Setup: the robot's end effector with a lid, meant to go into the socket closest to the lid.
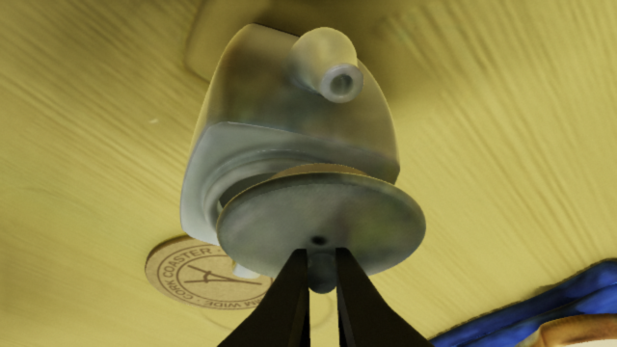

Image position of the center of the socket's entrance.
(283, 217)

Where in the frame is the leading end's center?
(319, 201)

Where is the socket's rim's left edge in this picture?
(215, 218)

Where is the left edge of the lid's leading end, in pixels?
(255, 202)

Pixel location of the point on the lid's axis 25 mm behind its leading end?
(322, 285)

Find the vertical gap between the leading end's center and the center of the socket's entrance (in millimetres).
3 mm

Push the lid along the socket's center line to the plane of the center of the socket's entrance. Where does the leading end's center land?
(319, 194)

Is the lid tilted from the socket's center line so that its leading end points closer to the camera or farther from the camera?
closer

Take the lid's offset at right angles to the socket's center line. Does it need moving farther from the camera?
Yes.

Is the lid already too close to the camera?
Yes
